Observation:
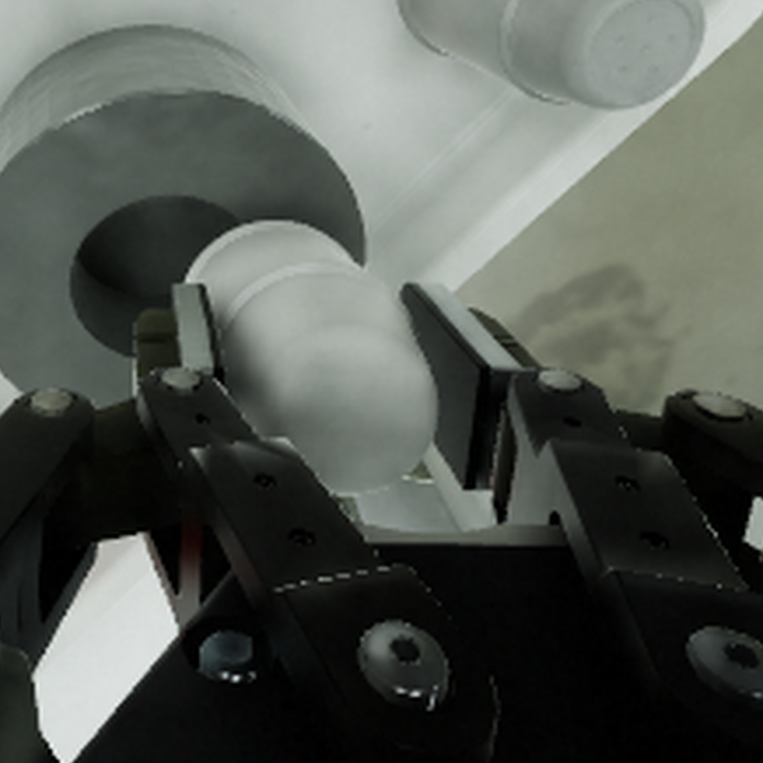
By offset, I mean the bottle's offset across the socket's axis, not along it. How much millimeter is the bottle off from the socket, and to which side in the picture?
21 mm to the right

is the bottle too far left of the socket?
no

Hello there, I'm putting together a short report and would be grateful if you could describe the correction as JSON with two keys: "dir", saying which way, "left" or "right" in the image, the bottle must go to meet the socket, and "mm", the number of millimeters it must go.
{"dir": "left", "mm": 21}

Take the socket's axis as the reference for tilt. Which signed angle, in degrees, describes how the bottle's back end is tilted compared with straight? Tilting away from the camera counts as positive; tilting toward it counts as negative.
-20.6°

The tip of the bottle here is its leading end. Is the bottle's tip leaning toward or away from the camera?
It's leaning away from the camera.

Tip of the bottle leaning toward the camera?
No

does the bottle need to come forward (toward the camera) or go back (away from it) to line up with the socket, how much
forward, 9 mm

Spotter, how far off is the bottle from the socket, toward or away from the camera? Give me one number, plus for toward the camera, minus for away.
-9 mm
